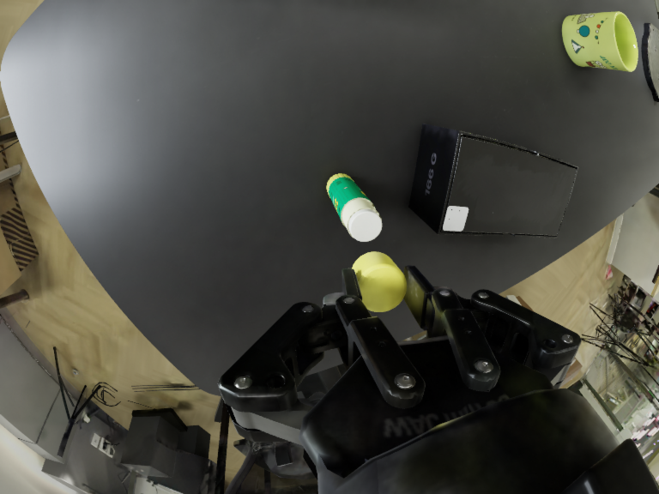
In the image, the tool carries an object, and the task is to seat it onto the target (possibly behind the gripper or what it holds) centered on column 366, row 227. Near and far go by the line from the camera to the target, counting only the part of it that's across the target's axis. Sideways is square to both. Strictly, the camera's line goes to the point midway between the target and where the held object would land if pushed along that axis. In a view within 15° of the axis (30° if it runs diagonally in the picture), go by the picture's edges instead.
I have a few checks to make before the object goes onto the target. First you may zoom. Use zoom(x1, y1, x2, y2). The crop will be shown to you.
zoom(280, 180, 440, 340)
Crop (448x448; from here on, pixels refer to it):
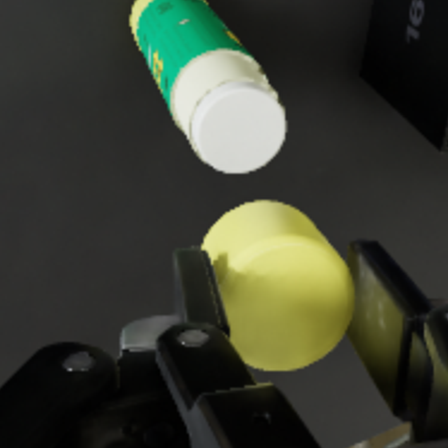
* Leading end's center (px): (262, 263)
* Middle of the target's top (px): (242, 132)
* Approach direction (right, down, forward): [-0.14, -0.46, 0.87]
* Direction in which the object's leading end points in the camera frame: [-0.03, -0.23, 0.97]
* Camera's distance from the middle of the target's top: 21.1 cm
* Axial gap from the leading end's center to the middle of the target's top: 32.2 mm
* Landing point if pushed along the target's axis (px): (230, 198)
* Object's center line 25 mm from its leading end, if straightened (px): (293, 326)
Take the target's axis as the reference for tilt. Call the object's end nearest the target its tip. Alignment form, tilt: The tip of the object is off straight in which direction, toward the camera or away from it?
The tip is off straight by 16° away from the camera.
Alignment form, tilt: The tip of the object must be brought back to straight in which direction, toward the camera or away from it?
The tip must be brought back 16° toward the camera.
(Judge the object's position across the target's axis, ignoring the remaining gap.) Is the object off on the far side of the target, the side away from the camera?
Yes
